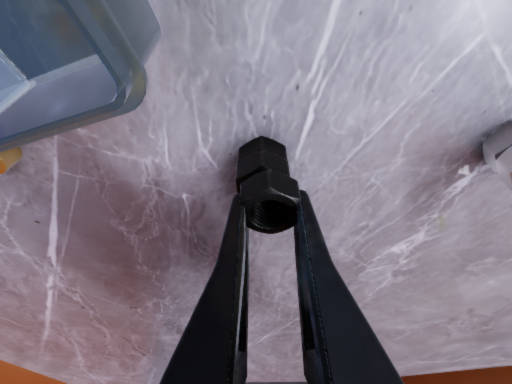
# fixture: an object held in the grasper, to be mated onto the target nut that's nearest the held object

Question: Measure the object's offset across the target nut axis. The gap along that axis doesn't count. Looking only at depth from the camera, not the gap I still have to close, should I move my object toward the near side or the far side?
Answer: Toward the far side.
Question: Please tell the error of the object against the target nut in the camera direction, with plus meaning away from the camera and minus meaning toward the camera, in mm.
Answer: -2.1 mm
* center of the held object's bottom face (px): [269, 192]
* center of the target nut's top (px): [263, 190]
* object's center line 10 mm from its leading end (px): [270, 209]
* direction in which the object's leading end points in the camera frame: [0.00, -0.68, 0.74]
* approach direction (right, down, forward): [0.00, -0.69, 0.73]
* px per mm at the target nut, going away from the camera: 1.7
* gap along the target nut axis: 3.6 mm
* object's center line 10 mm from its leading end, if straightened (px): [270, 209]
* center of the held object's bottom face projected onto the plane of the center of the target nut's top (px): [269, 187]
